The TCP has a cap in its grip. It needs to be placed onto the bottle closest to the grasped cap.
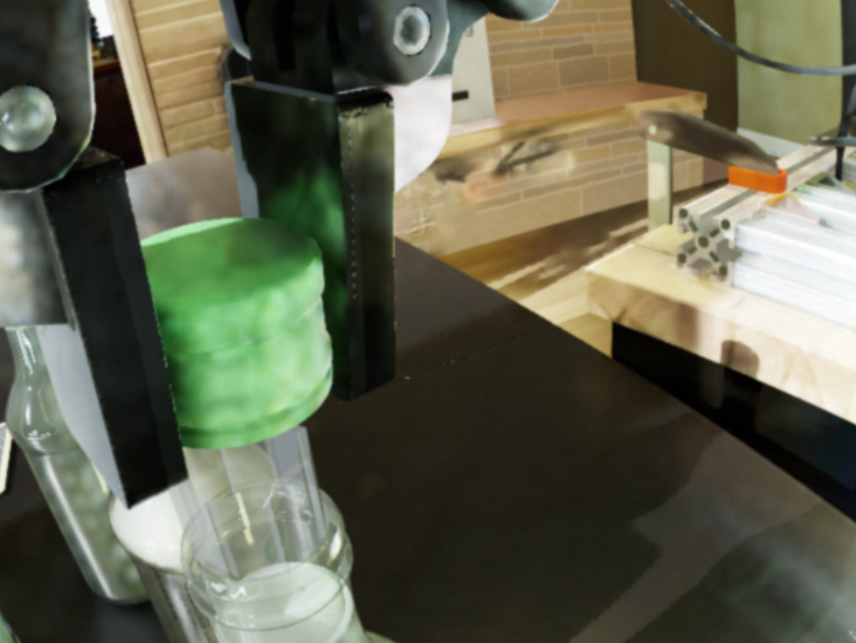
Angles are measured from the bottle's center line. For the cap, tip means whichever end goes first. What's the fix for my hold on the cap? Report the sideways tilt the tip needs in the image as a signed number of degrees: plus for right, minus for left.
4°
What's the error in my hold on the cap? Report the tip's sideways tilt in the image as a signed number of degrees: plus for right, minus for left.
-4°
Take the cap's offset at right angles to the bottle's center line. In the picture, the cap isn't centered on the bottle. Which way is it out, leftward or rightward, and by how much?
Rightward, 1 mm
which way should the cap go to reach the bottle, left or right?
left
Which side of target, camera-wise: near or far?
Near.
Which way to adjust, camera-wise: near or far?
Far.
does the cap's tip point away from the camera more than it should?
yes
